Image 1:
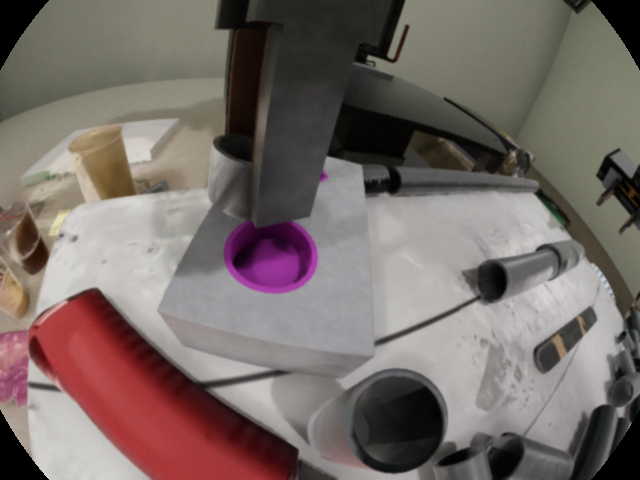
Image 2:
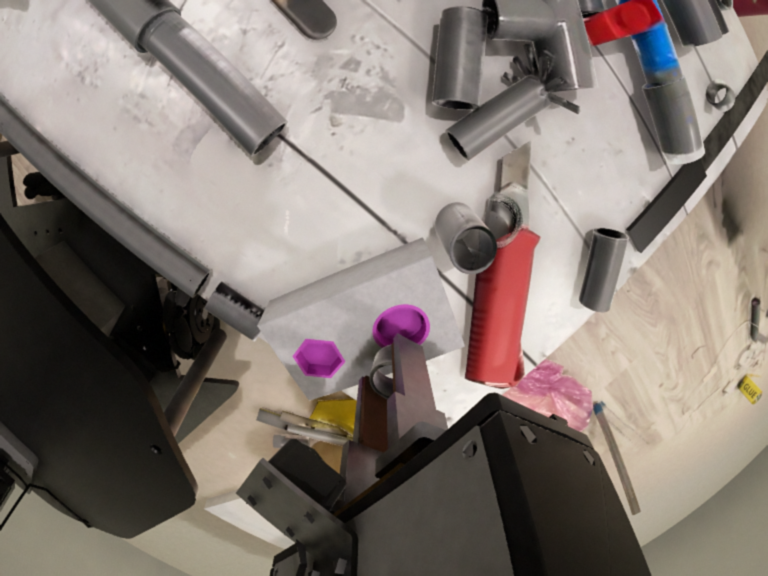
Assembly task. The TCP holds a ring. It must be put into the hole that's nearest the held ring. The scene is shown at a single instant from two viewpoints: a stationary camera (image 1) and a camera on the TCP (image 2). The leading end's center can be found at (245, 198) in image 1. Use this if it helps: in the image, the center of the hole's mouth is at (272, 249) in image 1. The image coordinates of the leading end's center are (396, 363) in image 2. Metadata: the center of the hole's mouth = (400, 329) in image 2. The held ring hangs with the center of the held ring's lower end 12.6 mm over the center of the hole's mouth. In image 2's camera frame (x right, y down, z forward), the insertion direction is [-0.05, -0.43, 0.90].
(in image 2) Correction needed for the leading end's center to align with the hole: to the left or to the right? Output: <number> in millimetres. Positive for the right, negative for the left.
5.1
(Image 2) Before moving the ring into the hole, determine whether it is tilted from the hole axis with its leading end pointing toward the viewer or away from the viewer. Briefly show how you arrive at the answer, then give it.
Leading end at (396, 363)
10 mm back along its center line: (394, 373)
If it were straight, that would be at (398, 374)
The difference has a component of 1.2 px toward the viewer
At about 1.42 px/mm, that's 1.2 / 1.42 = 0.8 mm
Its tail end leans asin(0.8 / 10) = 5° that way, so its leading end points away from the viewer
Answer: away
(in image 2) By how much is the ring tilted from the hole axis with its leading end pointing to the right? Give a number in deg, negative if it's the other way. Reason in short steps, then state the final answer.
Leading end at (396, 363)
10 mm back along its center line: (394, 373)
If it were straight, that would be at (398, 374)
The difference has a component of 3.7 px to the left
At about 1.86 px/mm, that's 3.7 / 1.86 = 2.0 mm
Its tail end leans asin(2.0 / 10) = 12° that way, so its leading end points to the right
Answer: 12
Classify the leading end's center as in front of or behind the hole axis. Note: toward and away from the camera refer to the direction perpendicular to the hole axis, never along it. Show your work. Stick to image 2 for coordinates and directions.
Image 2: leading end at (396, 363), hole at (400, 329)
Image 1: leading end at (245, 198), hole at (272, 249)
Let g be the gap along the axis, d the offset away from image 2's camera, and s the offset to the right in image 2
s ≈ -5.1 mm
In image 2 it looks 18.5 mm out along the axis: 0.54 g + 0.84 d + 0.02 s = 18.5
In image 1 it looks -11.2 mm across the axis (right is positive): -0.93 d - 0.36 s = -11.2
Solving: g = 12.6 mm, d = 14.0 mm
Answer: behind
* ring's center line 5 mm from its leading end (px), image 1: (248, 184)
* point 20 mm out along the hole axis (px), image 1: (278, 203)
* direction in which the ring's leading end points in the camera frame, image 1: [-0.36, 0.75, 0.56]
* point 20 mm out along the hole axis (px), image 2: (404, 349)
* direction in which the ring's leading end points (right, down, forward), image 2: [0.16, -0.37, 0.91]
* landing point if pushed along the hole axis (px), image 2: (395, 350)
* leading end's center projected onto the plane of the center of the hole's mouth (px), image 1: (244, 225)
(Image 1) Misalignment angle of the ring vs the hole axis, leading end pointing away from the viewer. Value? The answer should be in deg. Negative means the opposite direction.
-8
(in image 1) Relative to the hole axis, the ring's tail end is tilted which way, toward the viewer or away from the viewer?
away
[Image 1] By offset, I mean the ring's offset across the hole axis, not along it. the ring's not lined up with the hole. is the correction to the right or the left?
to the right
